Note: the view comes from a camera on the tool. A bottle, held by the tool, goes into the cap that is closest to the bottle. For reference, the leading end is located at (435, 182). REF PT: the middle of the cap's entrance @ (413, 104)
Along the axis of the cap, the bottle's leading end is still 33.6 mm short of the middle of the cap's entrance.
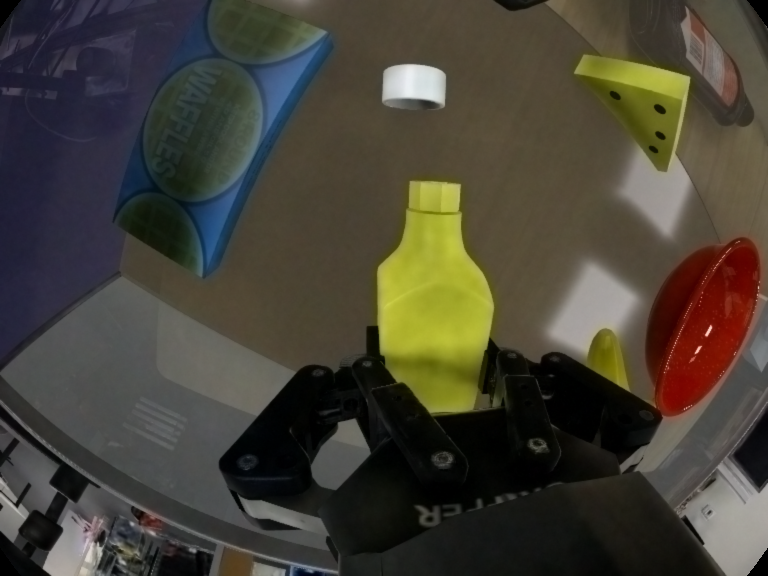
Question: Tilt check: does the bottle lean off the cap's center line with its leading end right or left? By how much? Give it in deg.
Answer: left, 1°
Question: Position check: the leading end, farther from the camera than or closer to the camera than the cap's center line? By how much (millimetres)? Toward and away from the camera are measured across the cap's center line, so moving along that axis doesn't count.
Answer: Hard to tell from this view: somewhere between 11.0 mm closer and 1.0 mm closer. I'd look again from closer, or from another side.
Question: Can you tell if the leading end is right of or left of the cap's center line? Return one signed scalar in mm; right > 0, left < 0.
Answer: 10.7
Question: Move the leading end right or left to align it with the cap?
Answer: left
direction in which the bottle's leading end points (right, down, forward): [0.02, -0.93, -0.37]
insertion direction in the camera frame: [0.03, -0.93, -0.37]
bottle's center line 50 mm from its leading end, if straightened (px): (427, 292)
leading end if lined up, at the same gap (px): (410, 180)
